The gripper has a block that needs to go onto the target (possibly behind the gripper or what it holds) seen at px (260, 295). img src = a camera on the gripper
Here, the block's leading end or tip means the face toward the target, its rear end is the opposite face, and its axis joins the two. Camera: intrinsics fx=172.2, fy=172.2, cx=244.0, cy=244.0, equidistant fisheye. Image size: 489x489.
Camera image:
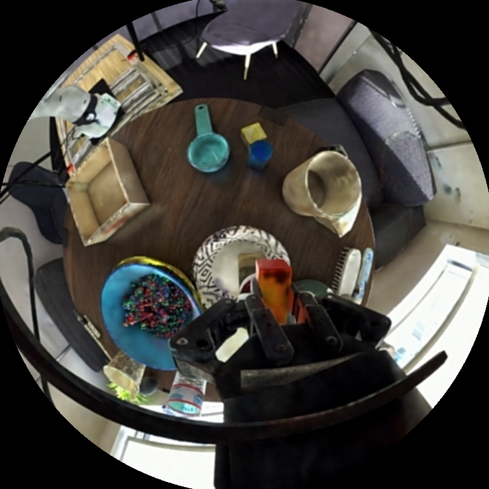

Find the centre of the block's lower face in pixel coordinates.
(269, 286)
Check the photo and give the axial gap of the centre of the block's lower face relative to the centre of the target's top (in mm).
1.3 mm
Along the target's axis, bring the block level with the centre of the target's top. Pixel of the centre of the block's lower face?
(268, 285)
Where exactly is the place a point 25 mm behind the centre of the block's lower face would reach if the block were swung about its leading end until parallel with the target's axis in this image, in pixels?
(273, 297)
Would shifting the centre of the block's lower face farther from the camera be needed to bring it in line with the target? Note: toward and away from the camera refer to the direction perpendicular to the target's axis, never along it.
Yes
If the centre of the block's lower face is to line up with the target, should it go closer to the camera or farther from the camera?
Farther
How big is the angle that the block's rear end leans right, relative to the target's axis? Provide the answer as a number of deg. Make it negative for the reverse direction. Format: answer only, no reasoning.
-1
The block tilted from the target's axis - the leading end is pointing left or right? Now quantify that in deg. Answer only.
Right, 1 deg
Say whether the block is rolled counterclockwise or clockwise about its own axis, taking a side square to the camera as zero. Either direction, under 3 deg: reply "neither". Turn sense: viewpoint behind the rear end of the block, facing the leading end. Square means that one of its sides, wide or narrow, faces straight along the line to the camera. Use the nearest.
Clockwise
